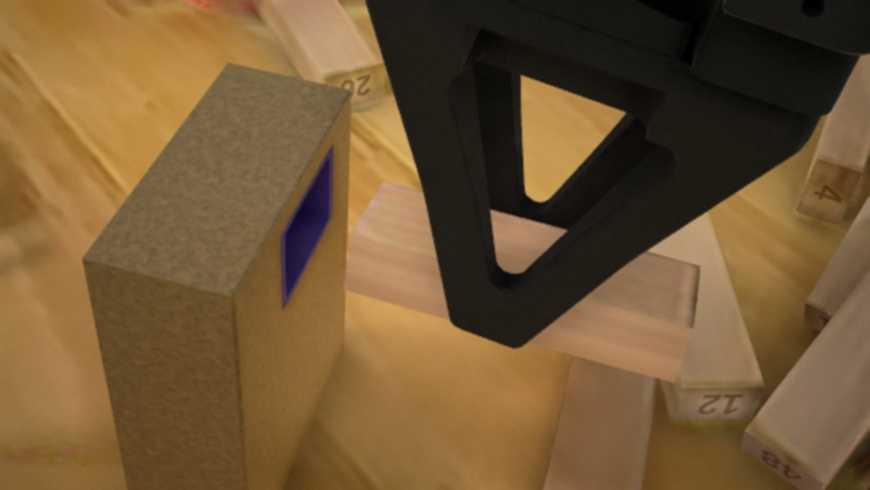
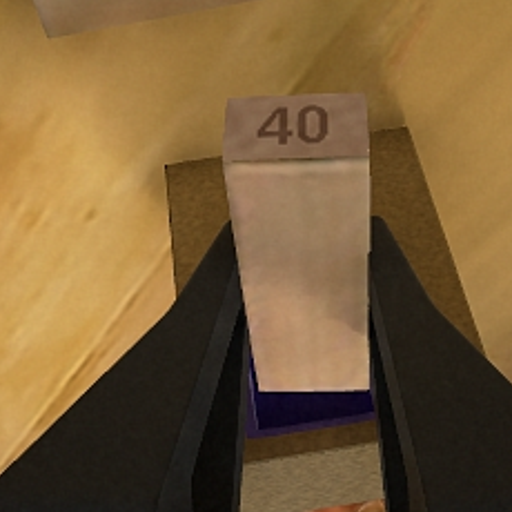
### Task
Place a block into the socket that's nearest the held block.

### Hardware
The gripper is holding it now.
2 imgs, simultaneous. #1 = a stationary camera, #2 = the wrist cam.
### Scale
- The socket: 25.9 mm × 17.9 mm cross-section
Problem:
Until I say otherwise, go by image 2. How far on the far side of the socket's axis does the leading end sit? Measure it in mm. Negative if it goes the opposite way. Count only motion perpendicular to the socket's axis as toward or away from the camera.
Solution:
-1.9

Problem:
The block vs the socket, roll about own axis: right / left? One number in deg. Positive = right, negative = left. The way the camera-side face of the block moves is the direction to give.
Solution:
-9

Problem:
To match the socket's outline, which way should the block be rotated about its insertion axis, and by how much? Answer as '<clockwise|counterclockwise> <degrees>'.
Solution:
counterclockwise 9

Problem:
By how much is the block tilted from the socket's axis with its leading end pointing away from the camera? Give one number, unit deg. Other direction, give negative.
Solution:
-1

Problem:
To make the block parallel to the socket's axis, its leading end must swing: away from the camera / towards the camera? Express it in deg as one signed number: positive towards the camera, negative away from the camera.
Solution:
-1
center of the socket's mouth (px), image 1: [308, 226]
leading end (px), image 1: [362, 234]
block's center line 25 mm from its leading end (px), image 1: [482, 266]
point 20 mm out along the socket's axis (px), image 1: [402, 249]
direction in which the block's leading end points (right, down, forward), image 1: [-0.96, -0.26, 0.13]
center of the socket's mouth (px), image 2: [311, 381]
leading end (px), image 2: [313, 361]
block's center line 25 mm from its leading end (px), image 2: [307, 287]
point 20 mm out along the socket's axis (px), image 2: [306, 331]
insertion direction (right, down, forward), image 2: [0.10, 0.68, 0.72]
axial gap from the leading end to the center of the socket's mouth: 11.8 mm
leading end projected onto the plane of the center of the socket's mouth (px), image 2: [316, 389]
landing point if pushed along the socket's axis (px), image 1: [307, 220]
